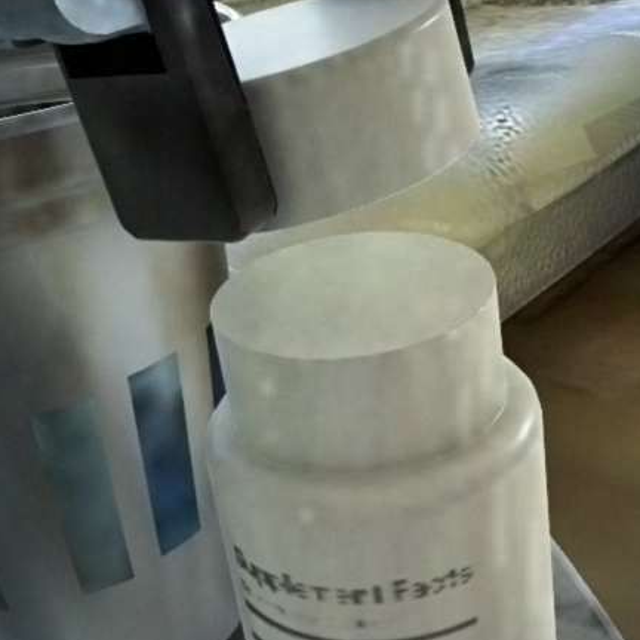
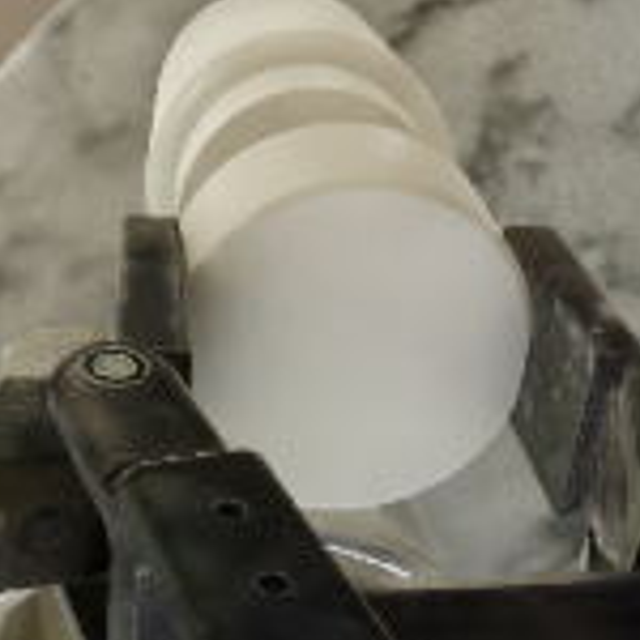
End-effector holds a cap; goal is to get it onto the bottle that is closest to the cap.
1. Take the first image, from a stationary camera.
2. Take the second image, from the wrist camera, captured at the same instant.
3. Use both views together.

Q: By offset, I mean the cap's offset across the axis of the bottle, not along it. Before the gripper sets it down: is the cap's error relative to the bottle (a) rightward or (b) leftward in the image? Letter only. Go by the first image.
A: b
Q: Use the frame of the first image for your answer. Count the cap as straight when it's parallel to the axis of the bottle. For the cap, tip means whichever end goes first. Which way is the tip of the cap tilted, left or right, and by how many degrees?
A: Right, 9 degrees
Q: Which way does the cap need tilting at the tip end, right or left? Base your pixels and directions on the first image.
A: Left
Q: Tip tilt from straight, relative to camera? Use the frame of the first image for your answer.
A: 2° toward the camera.
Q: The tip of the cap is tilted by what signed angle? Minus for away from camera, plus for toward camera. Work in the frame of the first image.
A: +2°
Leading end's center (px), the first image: (317, 165)
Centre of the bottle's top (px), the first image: (352, 287)
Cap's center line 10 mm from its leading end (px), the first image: (296, 97)
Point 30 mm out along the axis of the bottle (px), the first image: (325, 86)
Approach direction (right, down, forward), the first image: [0.09, 0.89, 0.44]
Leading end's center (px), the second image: (333, 286)
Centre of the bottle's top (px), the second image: (316, 228)
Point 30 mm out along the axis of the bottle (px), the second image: (336, 296)
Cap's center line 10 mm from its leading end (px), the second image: (345, 322)
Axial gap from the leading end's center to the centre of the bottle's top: 19 mm
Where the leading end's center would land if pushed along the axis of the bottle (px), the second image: (321, 244)
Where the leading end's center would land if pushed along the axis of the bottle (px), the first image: (334, 287)
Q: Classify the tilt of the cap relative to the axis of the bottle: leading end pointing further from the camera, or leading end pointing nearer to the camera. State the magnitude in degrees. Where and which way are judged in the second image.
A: 9° nearer
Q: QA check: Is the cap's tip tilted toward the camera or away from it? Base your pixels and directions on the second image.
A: The tip is tilted 9° toward the camera.
